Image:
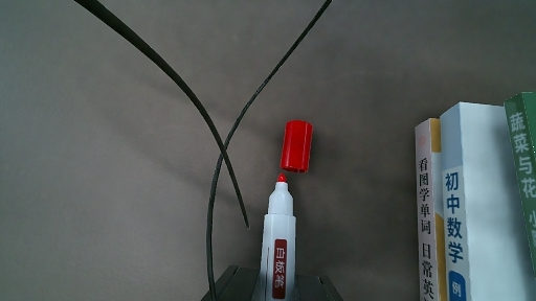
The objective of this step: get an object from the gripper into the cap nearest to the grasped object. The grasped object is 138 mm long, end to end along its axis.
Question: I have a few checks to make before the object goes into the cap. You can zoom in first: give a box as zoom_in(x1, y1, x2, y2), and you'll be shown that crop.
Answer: zoom_in(250, 130, 360, 240)
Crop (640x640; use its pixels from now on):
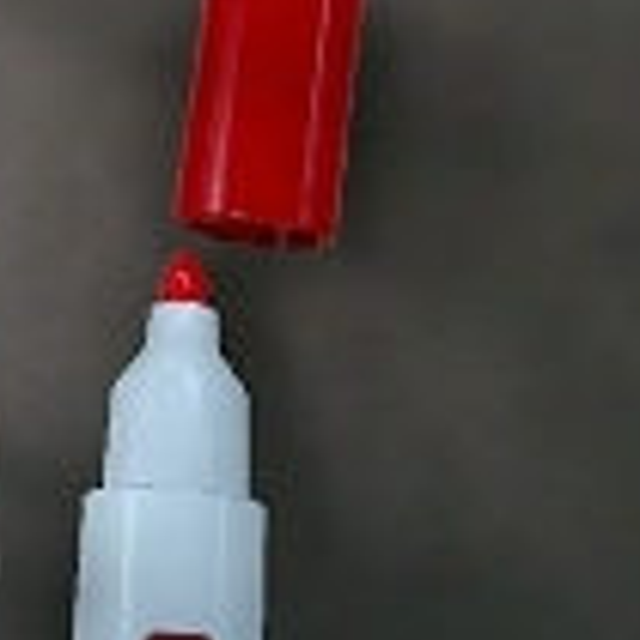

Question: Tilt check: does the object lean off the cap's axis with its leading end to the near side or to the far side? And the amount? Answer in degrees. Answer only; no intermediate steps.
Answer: 11° to the far side

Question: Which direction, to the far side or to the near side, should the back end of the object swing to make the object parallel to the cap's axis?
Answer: Far side

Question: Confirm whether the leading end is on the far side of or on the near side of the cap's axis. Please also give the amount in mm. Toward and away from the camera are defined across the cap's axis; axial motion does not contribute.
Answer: Can't tell exactly from this view: somewhere between 6 mm to the near side and 11 mm to the far side. I'd look again from closer, or from another side.

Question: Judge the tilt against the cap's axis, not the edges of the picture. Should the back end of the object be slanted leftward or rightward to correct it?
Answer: It should be slanted leftward.

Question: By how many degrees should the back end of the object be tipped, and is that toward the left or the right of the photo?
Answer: 5°, toward the left.

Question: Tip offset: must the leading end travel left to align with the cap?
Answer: No

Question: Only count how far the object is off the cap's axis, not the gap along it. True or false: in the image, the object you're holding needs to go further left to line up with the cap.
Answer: False
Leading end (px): (186, 254)
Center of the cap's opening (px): (253, 234)
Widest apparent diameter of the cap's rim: 134 px
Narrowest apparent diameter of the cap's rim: 22 px
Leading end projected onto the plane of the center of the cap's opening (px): (191, 219)
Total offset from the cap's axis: 7 mm
